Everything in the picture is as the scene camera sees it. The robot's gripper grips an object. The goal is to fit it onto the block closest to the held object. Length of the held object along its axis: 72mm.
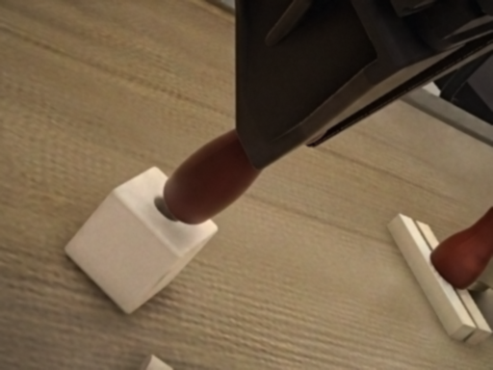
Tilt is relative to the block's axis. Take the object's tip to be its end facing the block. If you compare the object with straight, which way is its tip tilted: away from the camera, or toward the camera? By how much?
Away from the camera, 28 degrees

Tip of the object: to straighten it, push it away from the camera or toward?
Toward

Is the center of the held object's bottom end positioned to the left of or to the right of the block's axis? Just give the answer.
Right

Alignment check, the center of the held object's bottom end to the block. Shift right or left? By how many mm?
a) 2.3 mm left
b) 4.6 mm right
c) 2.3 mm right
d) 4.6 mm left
a

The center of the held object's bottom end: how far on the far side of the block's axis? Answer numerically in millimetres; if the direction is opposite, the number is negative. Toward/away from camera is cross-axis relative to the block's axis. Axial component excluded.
-1.2

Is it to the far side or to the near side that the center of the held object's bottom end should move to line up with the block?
Far side

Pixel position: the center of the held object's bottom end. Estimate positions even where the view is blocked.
(187, 198)

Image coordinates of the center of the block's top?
(169, 208)

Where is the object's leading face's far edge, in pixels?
(204, 182)

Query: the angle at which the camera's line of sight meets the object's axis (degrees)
35

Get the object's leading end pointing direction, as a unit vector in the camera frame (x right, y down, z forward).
[-0.50, 0.37, 0.79]
